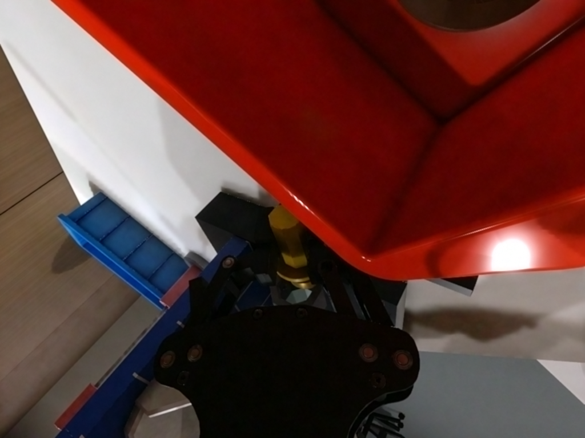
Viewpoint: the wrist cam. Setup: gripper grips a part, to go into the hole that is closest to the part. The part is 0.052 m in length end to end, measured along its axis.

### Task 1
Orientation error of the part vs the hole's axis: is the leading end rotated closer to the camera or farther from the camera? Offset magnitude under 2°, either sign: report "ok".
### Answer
ok

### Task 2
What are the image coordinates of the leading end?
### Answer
[306, 277]

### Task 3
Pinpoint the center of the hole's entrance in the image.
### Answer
[295, 286]

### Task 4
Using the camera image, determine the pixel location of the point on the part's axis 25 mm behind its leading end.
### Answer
[298, 251]

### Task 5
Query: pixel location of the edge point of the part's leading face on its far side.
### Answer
[302, 266]

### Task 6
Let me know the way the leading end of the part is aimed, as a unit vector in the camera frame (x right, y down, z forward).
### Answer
[0.21, 0.65, 0.73]

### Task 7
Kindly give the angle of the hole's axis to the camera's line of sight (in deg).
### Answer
32.5

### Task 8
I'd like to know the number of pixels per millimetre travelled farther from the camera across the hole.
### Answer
1.5

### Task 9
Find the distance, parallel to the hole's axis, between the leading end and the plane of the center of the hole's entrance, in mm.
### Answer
6.4 mm

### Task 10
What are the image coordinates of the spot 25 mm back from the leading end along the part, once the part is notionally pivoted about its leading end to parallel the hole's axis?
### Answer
[298, 250]

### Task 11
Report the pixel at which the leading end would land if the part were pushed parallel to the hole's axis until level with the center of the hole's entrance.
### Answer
[308, 283]

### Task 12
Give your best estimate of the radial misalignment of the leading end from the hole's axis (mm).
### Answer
7.8
